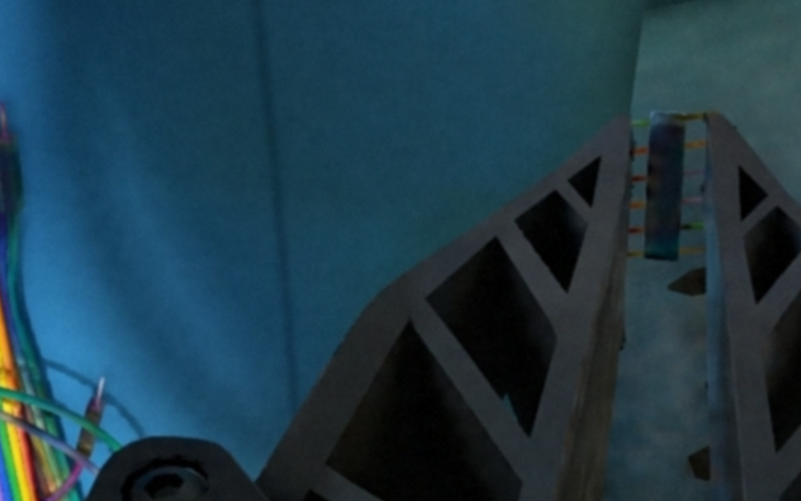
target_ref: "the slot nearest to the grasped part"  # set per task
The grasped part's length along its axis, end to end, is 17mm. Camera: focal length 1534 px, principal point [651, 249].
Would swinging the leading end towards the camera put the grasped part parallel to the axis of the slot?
Yes

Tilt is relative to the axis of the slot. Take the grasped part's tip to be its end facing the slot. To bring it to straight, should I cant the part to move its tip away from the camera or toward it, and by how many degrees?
Tip toward the camera, 4.2°

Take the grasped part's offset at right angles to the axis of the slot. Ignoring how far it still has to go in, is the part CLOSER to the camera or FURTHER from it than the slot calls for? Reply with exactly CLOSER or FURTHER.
FURTHER

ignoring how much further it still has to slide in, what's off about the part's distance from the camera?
it's too far

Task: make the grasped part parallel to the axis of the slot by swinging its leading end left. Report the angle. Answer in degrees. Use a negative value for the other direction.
-17.5

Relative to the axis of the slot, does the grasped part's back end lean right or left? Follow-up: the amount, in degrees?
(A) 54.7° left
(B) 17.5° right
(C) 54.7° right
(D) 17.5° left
B

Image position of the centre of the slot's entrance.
[716, 278]

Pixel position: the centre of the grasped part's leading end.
[666, 259]

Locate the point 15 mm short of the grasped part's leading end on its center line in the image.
[675, 131]

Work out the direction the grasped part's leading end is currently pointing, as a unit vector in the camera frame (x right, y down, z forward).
[-0.04, 0.78, 0.62]

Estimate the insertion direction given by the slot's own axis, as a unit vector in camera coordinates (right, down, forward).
[0.27, 0.77, 0.59]

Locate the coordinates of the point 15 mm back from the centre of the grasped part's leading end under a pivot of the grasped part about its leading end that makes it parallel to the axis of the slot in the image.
[624, 135]

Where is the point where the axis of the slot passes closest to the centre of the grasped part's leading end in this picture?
[708, 254]

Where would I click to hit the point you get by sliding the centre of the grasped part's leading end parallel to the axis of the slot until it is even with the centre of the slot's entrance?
[674, 282]
